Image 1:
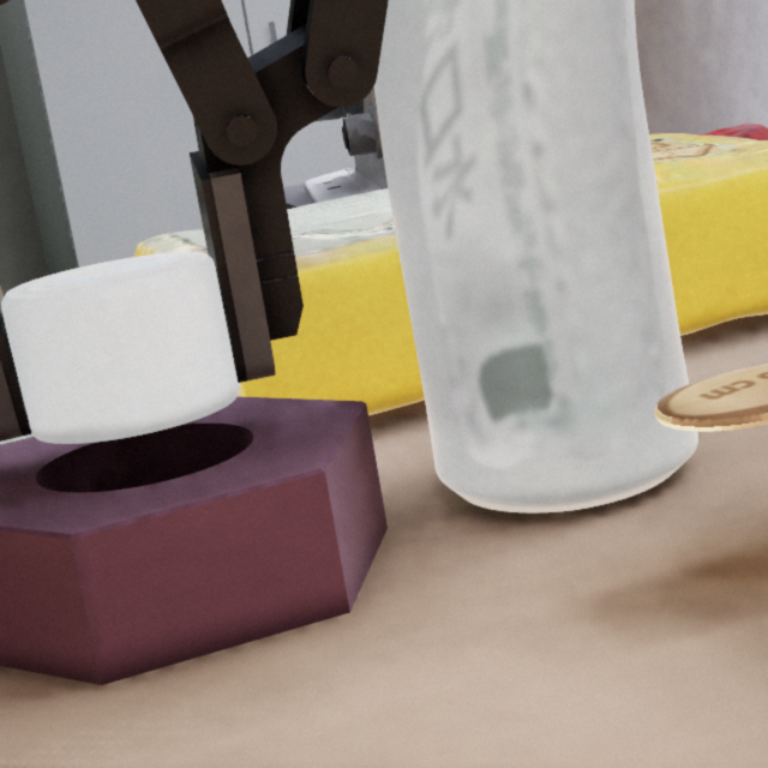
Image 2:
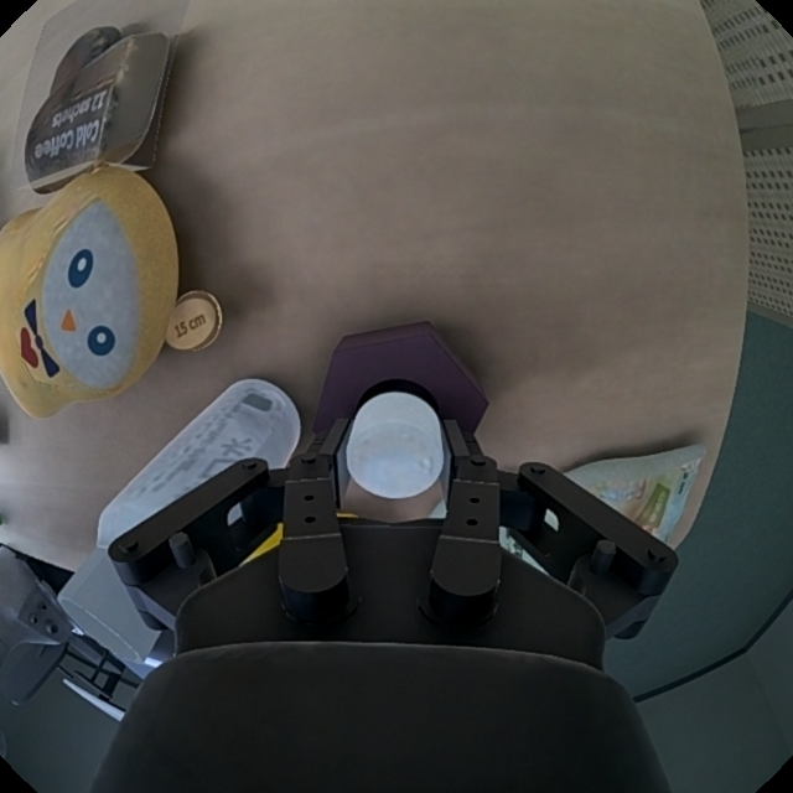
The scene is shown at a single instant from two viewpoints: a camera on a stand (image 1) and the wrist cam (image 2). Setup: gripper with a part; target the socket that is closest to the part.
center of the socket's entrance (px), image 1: [144, 456]
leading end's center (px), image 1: [136, 413]
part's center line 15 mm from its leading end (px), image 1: [119, 330]
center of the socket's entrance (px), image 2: [397, 418]
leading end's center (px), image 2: [397, 430]
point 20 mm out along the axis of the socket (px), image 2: [395, 441]
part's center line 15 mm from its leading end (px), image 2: [395, 449]
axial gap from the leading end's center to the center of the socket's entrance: 7.4 mm
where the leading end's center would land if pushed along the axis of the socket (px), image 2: [397, 421]
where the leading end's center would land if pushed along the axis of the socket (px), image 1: [144, 453]
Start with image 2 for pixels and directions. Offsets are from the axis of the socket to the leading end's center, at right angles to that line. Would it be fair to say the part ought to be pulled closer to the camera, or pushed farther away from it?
pulled
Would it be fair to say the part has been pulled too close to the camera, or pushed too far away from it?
pushed
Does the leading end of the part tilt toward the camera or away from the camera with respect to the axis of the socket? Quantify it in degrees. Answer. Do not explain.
1° toward
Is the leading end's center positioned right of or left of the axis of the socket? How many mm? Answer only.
0.1 mm right
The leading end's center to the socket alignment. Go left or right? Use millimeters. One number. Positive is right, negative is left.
-0.1
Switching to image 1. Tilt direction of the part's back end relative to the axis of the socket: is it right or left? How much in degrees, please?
0°
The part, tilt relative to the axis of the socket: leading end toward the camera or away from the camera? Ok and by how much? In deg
1° toward
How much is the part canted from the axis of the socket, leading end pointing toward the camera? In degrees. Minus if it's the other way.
1
